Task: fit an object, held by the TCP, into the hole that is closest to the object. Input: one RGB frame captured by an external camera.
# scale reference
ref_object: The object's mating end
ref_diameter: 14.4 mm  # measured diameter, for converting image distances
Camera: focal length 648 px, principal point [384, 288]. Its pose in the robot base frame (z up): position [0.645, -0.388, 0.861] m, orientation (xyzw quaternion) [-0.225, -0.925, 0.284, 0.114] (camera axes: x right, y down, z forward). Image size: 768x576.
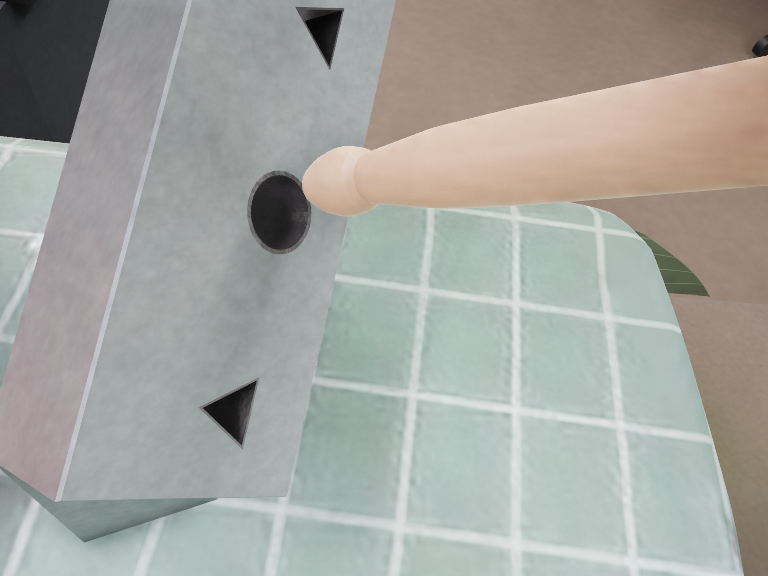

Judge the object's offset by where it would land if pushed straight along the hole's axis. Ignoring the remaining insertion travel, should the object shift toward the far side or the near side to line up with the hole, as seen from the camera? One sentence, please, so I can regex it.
It should shift toward the far side.

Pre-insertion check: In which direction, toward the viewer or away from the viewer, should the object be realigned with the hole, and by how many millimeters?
Away from the viewer, 1.3 mm

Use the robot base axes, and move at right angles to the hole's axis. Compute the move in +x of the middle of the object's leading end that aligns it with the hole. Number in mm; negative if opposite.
+0.5

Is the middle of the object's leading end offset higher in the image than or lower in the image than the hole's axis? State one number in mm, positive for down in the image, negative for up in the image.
-5.8

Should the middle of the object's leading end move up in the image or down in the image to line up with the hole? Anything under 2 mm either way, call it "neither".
Down

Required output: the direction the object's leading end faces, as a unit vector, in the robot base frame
[0.38, -0.69, -0.62]

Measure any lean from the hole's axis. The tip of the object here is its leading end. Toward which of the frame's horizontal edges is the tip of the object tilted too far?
Toward the bottom edge

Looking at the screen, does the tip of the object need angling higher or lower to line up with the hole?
Higher

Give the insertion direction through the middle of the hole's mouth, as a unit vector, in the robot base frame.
[0.42, -0.73, -0.54]

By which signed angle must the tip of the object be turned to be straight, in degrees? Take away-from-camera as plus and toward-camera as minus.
-4°

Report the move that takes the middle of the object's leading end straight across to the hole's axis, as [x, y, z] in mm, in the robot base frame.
[0.5, 3.7, -4.6]

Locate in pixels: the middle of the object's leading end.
[313, 186]

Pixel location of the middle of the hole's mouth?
[280, 212]

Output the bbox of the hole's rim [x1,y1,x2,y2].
[250, 175, 308, 249]

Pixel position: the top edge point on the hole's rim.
[279, 175]

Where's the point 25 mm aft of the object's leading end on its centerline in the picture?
[396, 174]

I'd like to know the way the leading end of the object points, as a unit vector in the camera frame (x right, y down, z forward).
[-0.71, -0.02, 0.70]

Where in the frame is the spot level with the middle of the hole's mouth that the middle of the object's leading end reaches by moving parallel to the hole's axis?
[275, 187]

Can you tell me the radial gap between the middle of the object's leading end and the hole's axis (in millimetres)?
6.0
